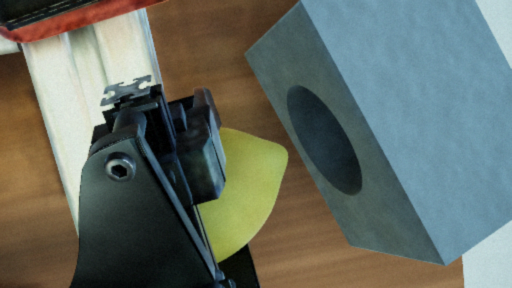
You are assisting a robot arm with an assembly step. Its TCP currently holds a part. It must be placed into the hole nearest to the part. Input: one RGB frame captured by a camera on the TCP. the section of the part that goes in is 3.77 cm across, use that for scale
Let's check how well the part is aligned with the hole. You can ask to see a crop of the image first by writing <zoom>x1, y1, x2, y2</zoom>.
<zoom>170, 0, 430, 260</zoom>
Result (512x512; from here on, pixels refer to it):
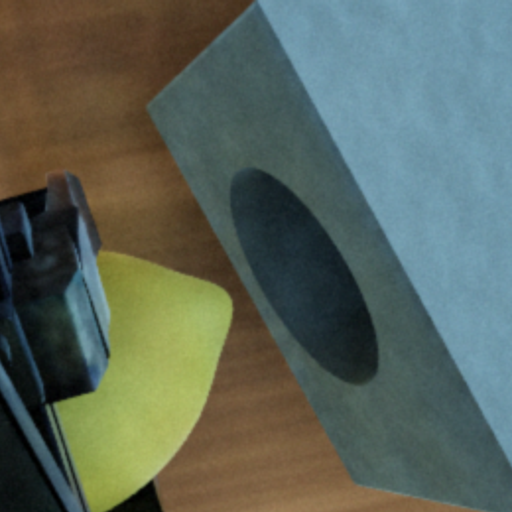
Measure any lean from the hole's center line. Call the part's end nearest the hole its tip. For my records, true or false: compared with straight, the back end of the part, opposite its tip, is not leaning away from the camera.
False
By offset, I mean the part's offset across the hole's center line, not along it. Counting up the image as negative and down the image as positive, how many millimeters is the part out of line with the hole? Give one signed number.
-3.0 mm
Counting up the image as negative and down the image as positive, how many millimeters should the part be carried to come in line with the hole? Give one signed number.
+3.0 mm
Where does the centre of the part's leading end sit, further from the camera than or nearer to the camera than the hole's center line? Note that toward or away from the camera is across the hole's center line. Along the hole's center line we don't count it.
Nearer
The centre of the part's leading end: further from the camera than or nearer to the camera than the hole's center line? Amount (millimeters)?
2.8 mm nearer
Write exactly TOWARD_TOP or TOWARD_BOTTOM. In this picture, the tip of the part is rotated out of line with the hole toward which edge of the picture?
TOWARD_BOTTOM
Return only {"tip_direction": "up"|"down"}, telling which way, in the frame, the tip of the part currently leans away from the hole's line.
{"tip_direction": "down"}
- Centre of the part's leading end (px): (230, 297)
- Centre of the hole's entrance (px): (300, 278)
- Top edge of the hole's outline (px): (236, 171)
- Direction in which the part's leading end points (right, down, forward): [0.89, -0.45, 0.06]
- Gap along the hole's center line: 12.4 mm
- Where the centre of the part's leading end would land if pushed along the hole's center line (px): (295, 258)
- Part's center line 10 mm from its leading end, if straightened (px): (175, 329)
